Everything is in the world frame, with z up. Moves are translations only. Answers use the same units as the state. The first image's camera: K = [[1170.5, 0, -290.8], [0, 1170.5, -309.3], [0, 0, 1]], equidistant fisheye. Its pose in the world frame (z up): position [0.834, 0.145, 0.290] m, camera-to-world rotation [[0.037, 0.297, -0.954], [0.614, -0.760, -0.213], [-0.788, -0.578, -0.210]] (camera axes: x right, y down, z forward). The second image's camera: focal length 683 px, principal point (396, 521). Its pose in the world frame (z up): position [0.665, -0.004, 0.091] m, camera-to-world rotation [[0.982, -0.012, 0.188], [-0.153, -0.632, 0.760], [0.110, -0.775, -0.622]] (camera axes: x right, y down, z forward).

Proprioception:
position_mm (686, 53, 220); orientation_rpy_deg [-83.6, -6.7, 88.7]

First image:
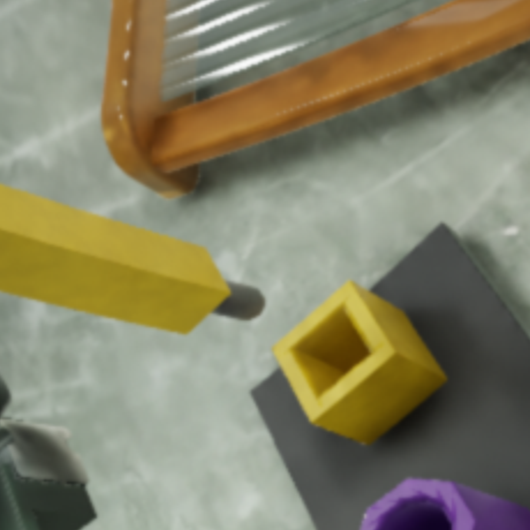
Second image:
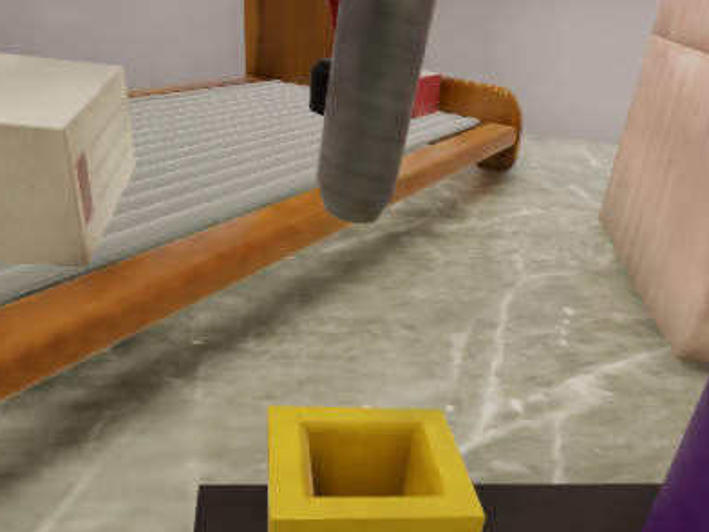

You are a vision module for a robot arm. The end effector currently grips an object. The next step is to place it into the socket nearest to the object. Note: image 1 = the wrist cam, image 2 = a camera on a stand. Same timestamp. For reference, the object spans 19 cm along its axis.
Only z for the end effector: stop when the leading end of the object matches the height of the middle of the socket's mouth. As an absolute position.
(686, 53, 190)

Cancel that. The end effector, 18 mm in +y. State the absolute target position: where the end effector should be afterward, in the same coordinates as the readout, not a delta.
(686, 71, 220)
